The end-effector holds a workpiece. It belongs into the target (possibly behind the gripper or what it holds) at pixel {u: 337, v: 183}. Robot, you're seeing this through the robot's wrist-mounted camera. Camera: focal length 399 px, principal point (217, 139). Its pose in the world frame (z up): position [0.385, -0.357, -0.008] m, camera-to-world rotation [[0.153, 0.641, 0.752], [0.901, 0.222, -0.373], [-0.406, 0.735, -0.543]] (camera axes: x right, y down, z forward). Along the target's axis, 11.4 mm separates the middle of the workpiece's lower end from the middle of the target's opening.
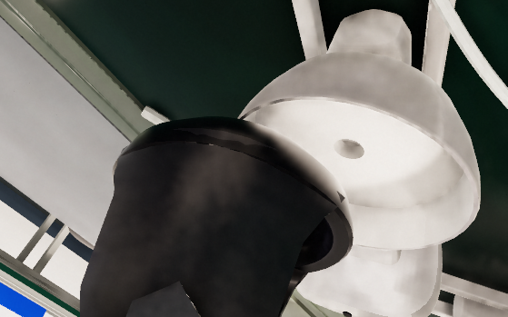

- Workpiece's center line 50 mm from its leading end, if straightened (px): (179, 298)
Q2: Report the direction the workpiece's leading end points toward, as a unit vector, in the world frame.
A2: [-0.01, -0.12, -0.99]
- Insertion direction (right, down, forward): [0.41, -0.73, 0.54]
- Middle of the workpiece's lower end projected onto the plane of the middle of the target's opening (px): (250, 151)
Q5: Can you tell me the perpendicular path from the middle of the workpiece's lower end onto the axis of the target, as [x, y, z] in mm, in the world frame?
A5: [6.5, 34.4, 0.0]
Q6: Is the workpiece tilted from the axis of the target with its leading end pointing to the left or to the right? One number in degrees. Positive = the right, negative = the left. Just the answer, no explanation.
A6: -7
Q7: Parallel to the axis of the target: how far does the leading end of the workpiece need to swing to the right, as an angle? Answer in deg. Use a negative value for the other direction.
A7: 7
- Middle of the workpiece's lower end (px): (239, 173)
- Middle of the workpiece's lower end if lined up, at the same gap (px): (329, 208)
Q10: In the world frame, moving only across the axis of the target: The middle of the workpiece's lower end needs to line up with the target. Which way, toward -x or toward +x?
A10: +x
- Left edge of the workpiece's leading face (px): (157, 149)
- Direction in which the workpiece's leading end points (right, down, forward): [0.29, -0.76, 0.58]
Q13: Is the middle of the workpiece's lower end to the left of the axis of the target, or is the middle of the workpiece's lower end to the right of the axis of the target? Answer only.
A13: Left
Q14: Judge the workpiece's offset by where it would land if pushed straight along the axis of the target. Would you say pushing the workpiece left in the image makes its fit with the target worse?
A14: Yes
